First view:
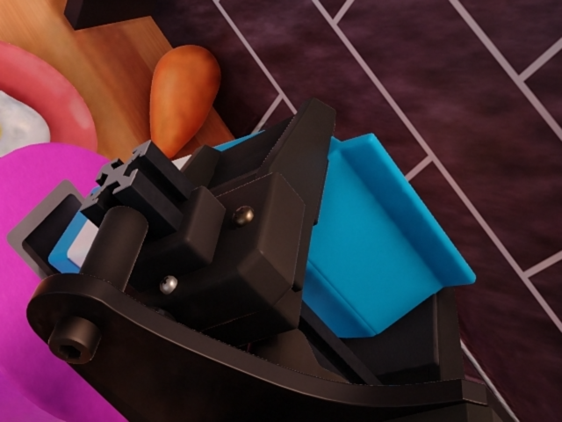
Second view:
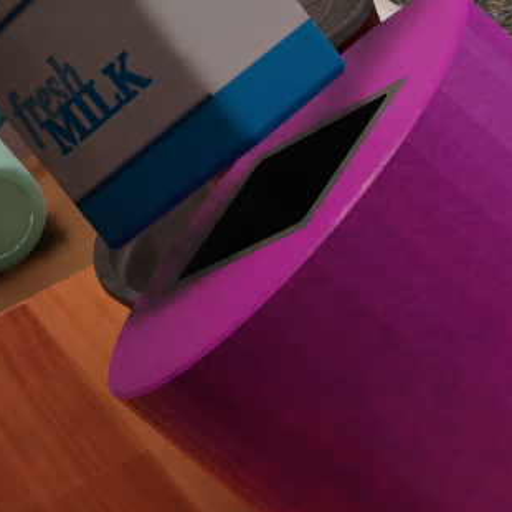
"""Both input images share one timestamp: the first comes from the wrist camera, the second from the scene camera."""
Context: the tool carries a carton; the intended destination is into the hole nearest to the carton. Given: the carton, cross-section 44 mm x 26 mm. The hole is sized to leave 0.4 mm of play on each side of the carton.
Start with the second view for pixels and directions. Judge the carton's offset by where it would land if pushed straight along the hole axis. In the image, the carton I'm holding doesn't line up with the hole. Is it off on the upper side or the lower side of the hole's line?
lower
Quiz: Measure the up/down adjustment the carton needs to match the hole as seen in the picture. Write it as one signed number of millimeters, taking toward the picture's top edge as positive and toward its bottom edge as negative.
+2.0 mm
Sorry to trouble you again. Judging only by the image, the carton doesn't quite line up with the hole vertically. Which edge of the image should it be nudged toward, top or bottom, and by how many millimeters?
Top, 2.0 mm
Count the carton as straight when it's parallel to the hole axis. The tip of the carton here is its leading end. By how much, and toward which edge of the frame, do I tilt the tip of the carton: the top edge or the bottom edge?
11° toward the top edge
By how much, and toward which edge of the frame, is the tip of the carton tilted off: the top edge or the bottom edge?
11° toward the bottom edge
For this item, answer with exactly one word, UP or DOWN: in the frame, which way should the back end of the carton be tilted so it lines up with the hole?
DOWN
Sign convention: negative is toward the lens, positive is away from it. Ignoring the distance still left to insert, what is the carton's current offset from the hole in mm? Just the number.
1.5
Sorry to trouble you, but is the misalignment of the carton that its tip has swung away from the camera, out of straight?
No
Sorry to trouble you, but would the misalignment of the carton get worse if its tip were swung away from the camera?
No
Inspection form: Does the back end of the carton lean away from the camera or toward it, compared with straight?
The back end leans 10° away from the camera.
